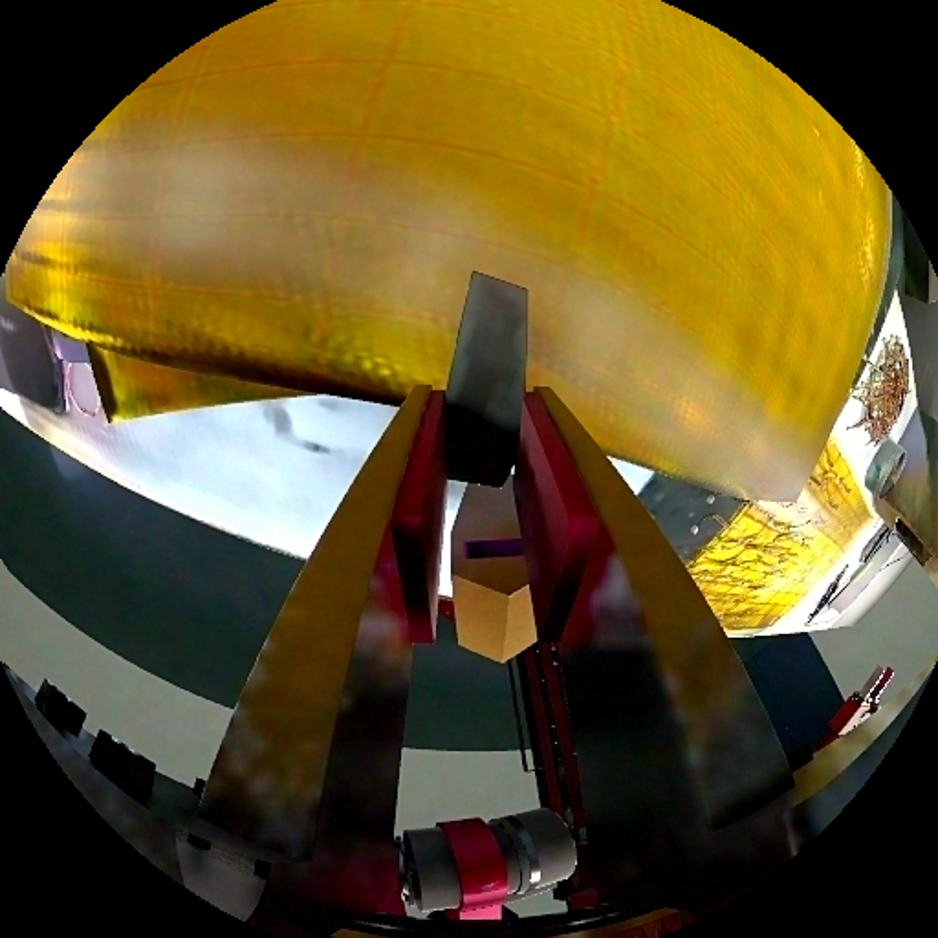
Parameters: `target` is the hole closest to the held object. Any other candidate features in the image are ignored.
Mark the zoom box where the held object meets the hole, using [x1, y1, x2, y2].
[270, 190, 740, 660]
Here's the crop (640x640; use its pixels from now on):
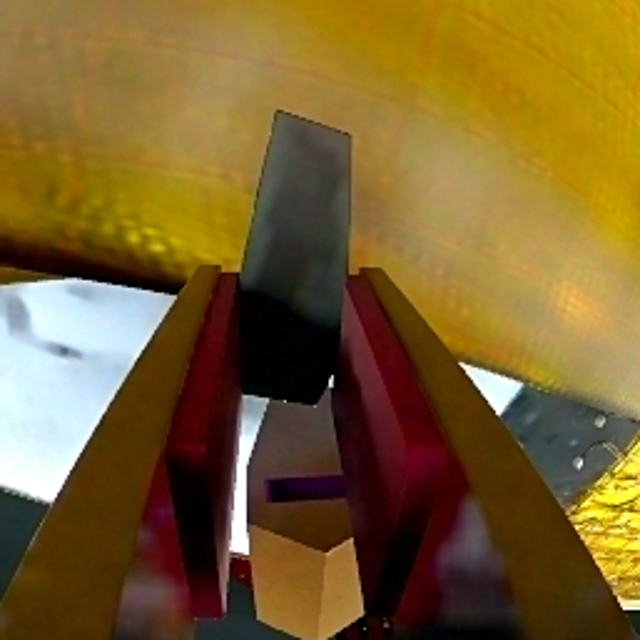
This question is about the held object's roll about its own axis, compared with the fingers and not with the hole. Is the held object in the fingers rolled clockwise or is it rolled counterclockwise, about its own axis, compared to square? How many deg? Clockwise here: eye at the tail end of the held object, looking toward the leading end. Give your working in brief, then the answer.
Across its leading end, its midline runs from (256, 401) to (318, 402)
Square in the fingers, that would run from (256, 400) to (318, 403)
So it's rolled about 1° counterclockwise
Answer: 1° counterclockwise
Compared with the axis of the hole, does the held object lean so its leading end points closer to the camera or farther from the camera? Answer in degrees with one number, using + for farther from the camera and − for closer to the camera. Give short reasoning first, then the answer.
Leading end at (287, 402)
30 mm back along its center line: (300, 211)
If it were straight, that would be at (284, 214)
The difference has a component of 4.3 px farther from the camera
At about 1.81 px/mm, that's 4.3 / 1.81 = 2.4 mm
Its tail end leans asin(2.4 / 30) = 5° that way, so its leading end points closer to the camera
Answer: -5
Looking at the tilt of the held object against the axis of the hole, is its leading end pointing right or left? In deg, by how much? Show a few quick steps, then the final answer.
Leading end at (287, 402)
30 mm back along its center line: (300, 211)
If it were straight, that would be at (284, 214)
The difference has a component of 16.0 px right
At about 7.57 px/mm, that's 16.0 / 7.57 = 2.1 mm
Its tail end leans asin(2.1 / 30) = 4° that way, so its leading end points left
Answer: 4° left
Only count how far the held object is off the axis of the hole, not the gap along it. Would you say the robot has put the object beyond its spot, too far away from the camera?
No
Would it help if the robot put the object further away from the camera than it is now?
Yes
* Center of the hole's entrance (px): (316, 488)
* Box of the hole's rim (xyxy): [269, 474, 364, 502]
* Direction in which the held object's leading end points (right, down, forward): [-0.04, 0.87, 0.50]
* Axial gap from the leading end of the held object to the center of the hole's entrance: 28.7 mm
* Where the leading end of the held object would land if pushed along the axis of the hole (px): (289, 517)
